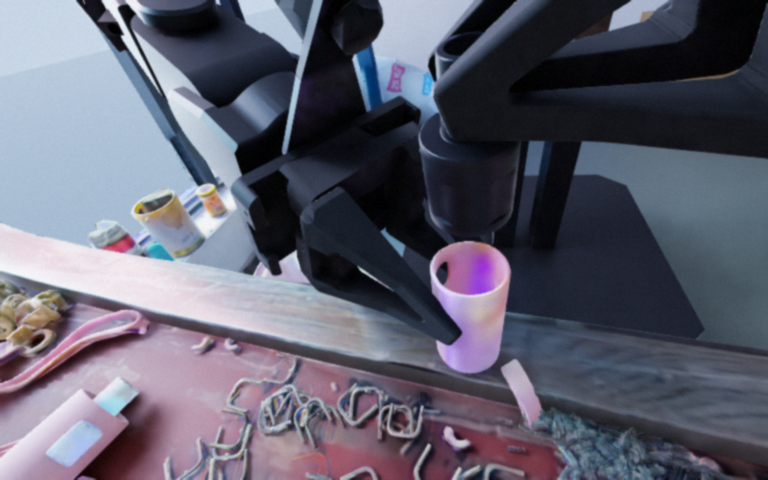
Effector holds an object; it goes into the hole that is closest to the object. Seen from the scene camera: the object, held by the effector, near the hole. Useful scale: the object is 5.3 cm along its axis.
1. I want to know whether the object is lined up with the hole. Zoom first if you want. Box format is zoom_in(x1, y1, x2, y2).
zoom_in(308, 0, 768, 460)
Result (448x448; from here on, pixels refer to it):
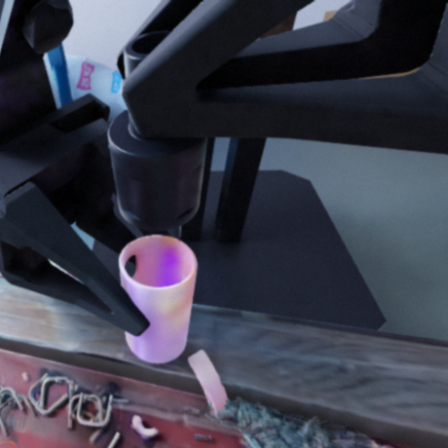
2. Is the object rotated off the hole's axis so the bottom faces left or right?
right
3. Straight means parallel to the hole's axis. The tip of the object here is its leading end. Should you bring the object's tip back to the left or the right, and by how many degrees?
The left, 1.6°
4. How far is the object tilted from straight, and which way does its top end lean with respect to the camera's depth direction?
9.6 degrees, top end toward the camera
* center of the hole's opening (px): (157, 259)
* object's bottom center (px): (157, 202)
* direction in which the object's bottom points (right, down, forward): [0.21, 0.62, 0.76]
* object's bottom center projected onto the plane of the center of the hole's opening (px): (156, 258)
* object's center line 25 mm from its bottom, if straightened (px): (159, 135)
